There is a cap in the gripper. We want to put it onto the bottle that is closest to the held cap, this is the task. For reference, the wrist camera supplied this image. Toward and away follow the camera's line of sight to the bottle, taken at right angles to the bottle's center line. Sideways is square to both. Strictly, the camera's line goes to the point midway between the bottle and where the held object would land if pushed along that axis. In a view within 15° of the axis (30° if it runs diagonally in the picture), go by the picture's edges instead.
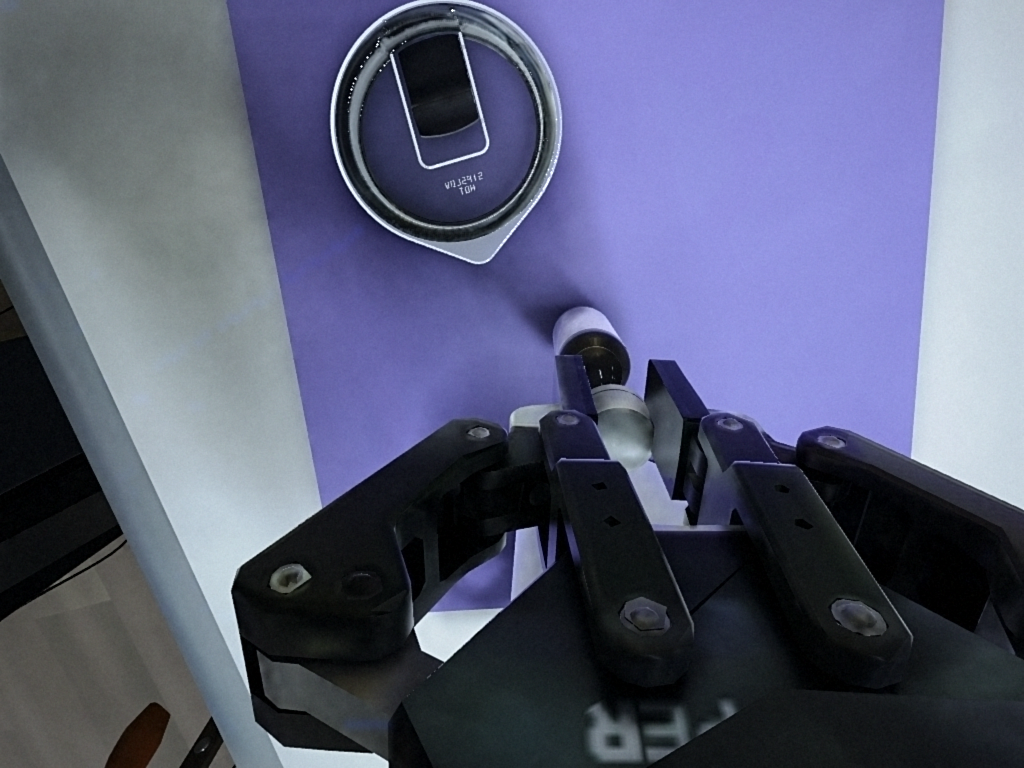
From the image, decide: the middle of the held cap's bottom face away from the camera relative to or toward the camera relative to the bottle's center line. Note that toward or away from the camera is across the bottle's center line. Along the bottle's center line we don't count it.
Away
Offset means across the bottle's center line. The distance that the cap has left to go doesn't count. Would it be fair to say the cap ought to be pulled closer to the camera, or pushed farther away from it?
pulled
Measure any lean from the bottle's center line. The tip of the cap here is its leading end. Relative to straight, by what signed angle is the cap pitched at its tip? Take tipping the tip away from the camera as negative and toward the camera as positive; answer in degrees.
+11°
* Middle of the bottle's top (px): [596, 374]
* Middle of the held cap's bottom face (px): [609, 418]
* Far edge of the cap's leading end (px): [619, 449]
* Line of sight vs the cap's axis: 30°
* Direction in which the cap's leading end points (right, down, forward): [-0.01, -0.43, 0.90]
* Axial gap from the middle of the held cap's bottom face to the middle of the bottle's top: 20.5 mm
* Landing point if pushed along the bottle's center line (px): [602, 397]
